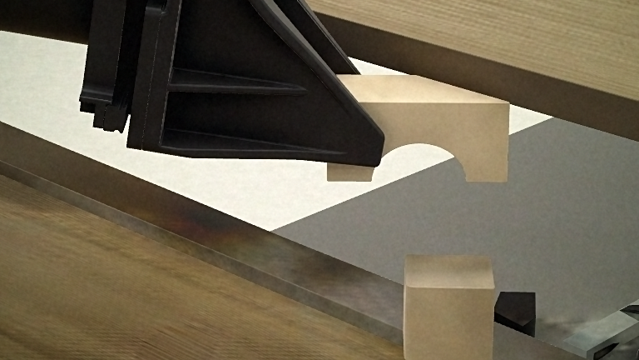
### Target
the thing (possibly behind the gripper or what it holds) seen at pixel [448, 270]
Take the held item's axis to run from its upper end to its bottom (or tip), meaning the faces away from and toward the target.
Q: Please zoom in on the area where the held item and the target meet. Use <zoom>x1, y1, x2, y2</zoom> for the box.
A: <zoom>240, 0, 600, 360</zoom>
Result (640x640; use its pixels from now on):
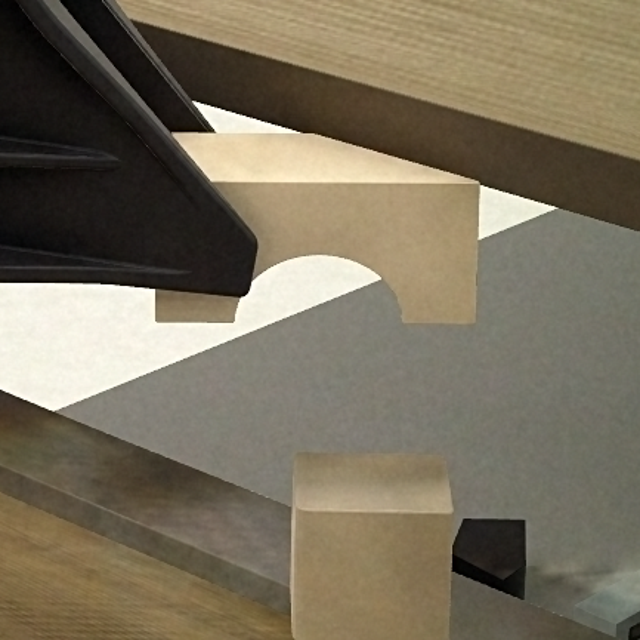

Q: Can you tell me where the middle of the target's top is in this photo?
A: (371, 480)

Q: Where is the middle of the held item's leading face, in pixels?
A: (313, 296)

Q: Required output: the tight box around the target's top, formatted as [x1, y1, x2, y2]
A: [291, 450, 454, 511]

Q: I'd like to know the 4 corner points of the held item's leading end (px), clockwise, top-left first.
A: (157, 269), (466, 271), (475, 324), (154, 322)

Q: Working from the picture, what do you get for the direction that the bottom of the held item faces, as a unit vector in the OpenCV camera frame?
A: [0.00, 0.93, 0.37]

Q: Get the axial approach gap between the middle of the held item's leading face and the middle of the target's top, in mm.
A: 33.3

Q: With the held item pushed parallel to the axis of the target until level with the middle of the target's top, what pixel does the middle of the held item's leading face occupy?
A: (309, 452)

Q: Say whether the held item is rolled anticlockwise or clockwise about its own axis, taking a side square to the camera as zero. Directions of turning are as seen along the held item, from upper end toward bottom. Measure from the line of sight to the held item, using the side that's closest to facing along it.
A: Anticlockwise

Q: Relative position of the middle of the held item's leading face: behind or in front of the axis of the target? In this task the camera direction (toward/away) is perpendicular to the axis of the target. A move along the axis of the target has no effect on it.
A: Behind

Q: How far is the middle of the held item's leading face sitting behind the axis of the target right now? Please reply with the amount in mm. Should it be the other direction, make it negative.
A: 13.0

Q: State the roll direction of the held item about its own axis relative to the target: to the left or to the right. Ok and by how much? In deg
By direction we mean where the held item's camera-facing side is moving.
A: 0°

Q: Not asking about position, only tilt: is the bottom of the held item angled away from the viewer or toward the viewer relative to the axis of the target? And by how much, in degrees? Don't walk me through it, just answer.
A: 0°

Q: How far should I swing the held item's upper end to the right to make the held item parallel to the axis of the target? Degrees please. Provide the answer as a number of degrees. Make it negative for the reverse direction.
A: 0

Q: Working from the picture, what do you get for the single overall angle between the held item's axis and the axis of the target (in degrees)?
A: 1
